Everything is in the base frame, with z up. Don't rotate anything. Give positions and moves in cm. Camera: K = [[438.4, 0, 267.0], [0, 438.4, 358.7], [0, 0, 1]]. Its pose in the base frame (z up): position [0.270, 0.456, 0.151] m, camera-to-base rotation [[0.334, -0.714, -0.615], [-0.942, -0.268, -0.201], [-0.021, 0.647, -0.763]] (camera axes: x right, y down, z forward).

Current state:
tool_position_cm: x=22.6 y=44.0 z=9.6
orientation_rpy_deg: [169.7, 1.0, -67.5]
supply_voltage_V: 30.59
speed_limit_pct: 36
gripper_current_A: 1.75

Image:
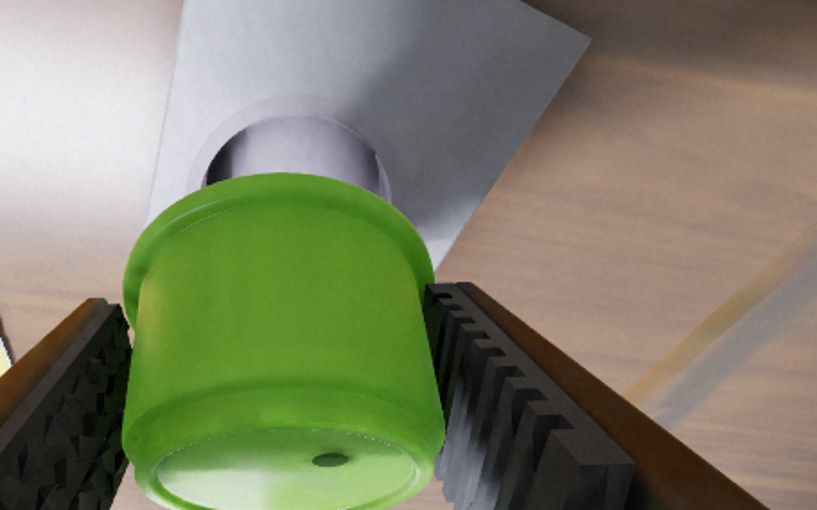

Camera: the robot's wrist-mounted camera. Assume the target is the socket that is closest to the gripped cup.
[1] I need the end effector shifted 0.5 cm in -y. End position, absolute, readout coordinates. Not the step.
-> x=22.6 y=43.5 z=9.6
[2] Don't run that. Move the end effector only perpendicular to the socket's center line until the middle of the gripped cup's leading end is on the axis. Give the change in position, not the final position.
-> x=-0.6 y=-0.7 z=0.0
